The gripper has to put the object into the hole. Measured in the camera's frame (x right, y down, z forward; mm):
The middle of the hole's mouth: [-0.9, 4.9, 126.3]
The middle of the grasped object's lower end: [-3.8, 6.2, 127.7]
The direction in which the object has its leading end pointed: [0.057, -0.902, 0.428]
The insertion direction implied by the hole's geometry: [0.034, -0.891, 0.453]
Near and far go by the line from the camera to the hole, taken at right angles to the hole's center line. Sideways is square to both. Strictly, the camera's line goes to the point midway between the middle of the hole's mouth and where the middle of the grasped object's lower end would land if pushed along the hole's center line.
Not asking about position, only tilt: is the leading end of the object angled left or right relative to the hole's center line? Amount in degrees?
1° right
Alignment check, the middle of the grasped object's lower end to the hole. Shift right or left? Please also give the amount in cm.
0.28 cm right
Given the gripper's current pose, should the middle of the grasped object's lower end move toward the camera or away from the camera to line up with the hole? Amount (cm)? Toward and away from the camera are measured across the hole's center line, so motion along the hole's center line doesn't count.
0.19 cm toward
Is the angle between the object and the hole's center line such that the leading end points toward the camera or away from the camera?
Toward
